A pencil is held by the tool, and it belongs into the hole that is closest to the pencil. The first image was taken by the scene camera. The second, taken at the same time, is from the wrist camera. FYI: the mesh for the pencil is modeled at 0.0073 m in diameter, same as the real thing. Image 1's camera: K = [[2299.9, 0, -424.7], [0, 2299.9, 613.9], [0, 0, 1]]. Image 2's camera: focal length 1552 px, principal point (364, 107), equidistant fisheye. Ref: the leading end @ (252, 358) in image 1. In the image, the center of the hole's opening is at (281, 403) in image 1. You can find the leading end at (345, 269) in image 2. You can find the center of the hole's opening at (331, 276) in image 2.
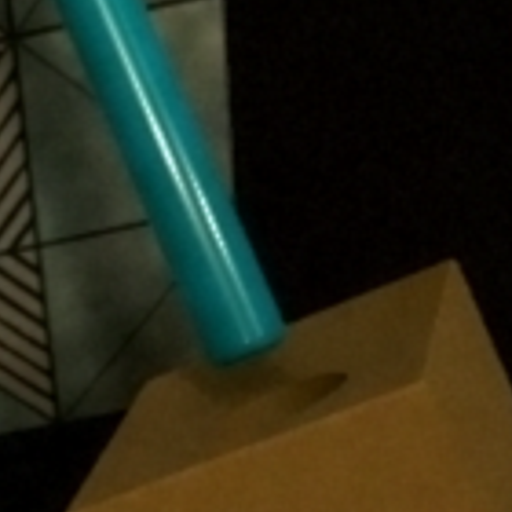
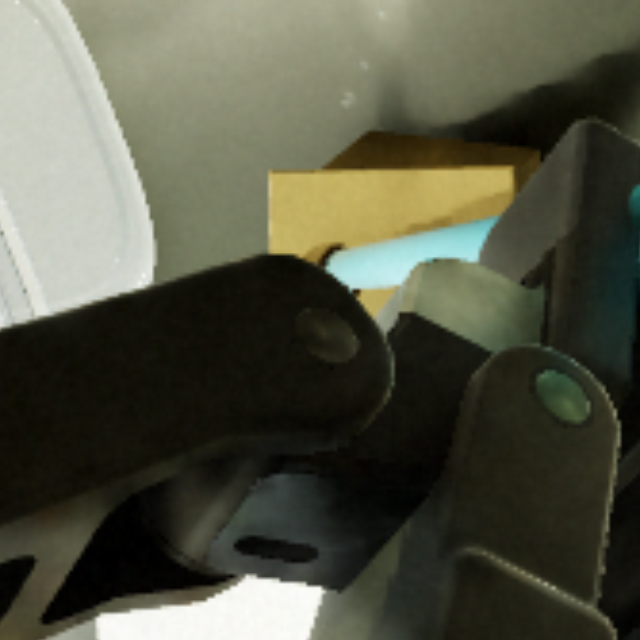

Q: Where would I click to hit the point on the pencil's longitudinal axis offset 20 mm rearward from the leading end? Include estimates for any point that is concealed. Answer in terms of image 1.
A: (167, 160)

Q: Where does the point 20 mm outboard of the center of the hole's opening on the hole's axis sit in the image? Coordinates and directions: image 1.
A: (190, 202)

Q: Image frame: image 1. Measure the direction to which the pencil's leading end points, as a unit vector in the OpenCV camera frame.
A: [0.36, 0.93, -0.13]

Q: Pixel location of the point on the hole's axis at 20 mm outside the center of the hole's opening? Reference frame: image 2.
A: (317, 280)

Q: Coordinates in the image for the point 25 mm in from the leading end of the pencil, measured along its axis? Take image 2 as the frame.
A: (377, 264)

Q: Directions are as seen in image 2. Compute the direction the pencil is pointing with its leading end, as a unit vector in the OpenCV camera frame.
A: [-0.22, 0.13, 0.97]

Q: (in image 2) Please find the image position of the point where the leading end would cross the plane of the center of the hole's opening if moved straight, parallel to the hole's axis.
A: (348, 269)

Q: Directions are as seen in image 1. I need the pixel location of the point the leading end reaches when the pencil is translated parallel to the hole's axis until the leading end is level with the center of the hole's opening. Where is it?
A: (271, 399)

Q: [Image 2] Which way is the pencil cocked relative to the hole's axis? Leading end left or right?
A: left

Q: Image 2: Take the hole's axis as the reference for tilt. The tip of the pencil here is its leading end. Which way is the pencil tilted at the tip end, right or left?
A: Left

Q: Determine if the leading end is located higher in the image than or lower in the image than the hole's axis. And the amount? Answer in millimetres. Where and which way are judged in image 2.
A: 1.4 mm higher

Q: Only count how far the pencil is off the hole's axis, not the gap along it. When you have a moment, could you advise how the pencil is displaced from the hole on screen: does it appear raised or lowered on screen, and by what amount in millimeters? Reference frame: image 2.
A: Raised, 1.4 mm

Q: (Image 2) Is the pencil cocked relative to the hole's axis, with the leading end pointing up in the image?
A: no

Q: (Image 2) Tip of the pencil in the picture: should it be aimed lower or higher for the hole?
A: higher
